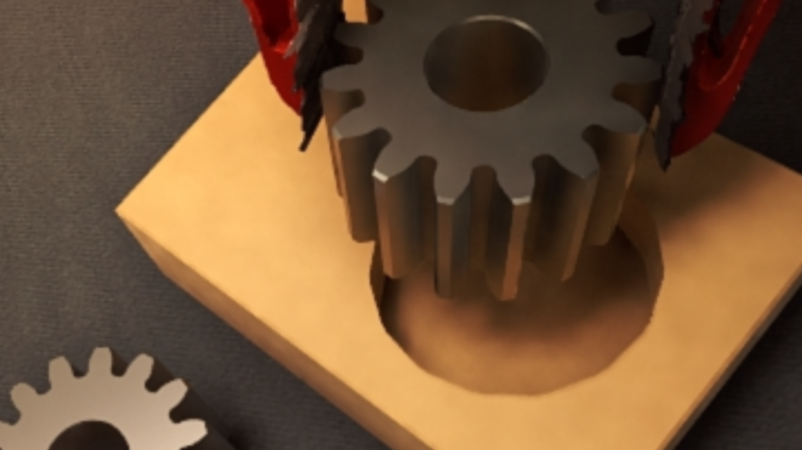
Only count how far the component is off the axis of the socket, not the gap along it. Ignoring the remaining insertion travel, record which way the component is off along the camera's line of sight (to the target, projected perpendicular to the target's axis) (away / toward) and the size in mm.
Away, 9.9 mm

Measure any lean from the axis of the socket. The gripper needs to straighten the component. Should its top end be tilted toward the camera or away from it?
toward

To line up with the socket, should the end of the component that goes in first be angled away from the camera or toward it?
away

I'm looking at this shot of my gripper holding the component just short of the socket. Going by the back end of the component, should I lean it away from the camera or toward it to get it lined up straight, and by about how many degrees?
Toward the camera, 3°

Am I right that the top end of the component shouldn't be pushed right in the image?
Yes

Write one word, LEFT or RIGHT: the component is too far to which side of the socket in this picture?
LEFT

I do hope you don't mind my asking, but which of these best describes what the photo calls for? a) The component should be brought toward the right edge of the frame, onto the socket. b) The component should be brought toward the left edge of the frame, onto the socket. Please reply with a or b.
a
